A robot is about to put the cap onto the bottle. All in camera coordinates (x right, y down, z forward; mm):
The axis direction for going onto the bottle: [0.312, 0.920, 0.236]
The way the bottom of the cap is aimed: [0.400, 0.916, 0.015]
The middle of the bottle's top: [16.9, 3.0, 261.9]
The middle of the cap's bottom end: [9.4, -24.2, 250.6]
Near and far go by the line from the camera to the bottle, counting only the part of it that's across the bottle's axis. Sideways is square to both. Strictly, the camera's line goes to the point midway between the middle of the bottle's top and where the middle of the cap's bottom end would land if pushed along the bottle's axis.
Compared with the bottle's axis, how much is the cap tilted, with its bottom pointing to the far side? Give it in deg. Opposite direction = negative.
-12
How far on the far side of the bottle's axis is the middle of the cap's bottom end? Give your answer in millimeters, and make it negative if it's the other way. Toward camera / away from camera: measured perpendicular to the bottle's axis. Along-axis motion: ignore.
-4.2
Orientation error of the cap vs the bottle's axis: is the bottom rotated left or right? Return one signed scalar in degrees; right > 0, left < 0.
6
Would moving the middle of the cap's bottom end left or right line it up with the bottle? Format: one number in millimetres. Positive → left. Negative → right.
1.9
